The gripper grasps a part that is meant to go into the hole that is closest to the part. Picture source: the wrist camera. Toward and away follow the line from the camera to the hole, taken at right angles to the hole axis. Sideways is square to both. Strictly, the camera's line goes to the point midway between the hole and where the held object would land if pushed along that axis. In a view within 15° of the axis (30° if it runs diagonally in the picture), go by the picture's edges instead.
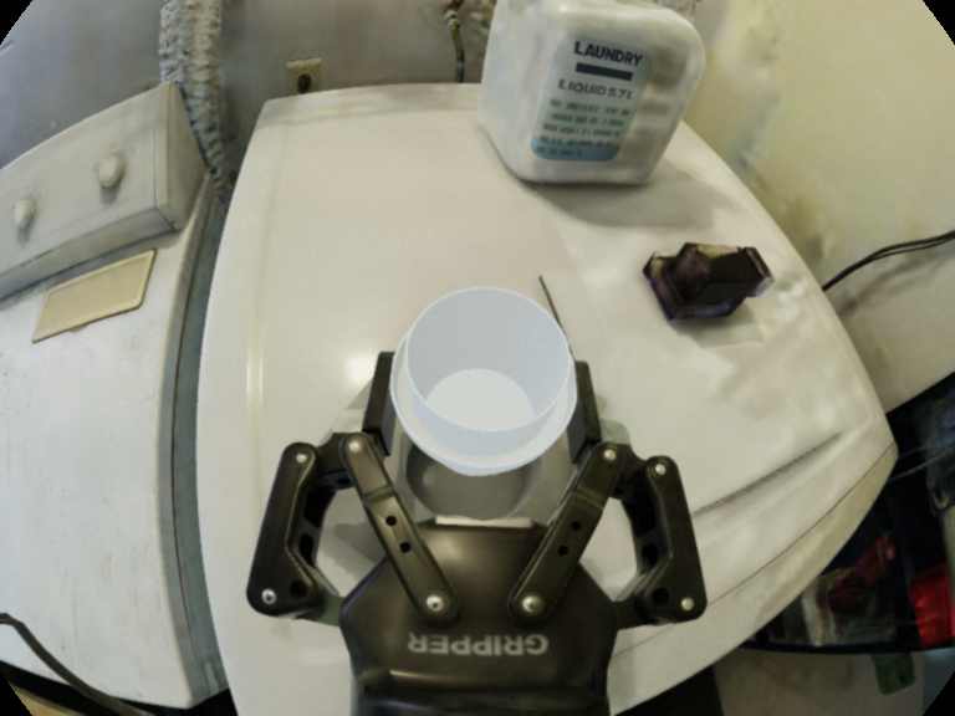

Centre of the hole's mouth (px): (473, 456)
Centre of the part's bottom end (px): (478, 419)
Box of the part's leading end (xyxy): [418, 367, 536, 476]
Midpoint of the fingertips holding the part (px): (484, 355)
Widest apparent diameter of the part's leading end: 118 px
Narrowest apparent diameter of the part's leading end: 108 px
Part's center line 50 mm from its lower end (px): (485, 371)
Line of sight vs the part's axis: 21°
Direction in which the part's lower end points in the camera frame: [-0.06, 0.50, 0.87]
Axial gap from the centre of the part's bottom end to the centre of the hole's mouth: 3 mm
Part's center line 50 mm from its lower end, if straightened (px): (494, 372)
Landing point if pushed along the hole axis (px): (477, 421)

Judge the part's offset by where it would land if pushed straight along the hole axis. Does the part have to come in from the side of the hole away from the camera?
Yes

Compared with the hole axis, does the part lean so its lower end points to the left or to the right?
Right
